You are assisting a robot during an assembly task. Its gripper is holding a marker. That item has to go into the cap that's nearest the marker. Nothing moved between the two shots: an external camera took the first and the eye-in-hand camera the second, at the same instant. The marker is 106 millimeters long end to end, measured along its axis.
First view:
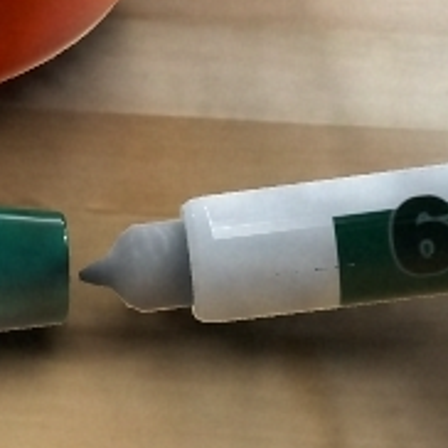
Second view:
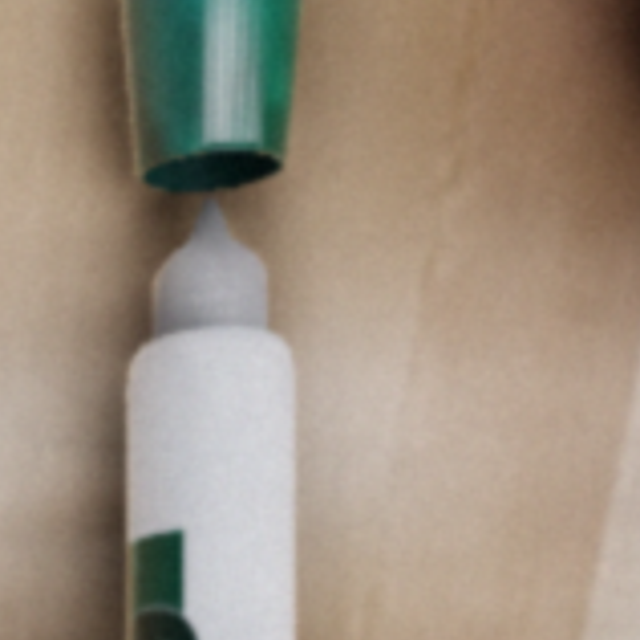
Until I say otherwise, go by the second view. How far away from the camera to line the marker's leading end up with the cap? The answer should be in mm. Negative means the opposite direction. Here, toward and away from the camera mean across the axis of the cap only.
-1.8

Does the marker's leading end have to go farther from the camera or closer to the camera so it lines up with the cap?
closer

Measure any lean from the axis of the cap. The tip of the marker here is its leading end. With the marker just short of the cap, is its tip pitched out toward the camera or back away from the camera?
Back away from the camera

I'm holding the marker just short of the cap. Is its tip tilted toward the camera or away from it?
Away from the camera.

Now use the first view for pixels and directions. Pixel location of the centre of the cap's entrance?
x=63, y=267

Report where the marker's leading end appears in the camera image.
x=79, y=276

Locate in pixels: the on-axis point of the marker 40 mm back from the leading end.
x=369, y=239

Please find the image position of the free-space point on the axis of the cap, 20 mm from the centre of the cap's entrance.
x=208, y=263

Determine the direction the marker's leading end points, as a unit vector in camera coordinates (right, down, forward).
[-0.99, 0.13, 0.01]

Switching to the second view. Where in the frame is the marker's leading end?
x=210, y=201

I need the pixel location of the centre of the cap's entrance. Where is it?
x=211, y=172

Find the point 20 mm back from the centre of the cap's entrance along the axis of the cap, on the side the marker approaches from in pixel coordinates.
x=209, y=381

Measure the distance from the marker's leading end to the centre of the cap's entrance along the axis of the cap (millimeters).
2.3 mm

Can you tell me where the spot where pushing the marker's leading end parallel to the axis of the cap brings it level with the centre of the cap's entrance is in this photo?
x=210, y=177

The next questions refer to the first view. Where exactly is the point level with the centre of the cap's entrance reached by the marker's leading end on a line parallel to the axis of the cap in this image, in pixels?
x=62, y=276

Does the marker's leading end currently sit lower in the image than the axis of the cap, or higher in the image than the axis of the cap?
lower

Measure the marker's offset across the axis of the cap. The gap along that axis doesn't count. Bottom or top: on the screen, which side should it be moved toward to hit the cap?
top

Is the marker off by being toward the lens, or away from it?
Away from the lens, 1.3 mm.

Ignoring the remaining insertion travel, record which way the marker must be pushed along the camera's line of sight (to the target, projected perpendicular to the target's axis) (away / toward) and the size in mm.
Toward, 1.3 mm
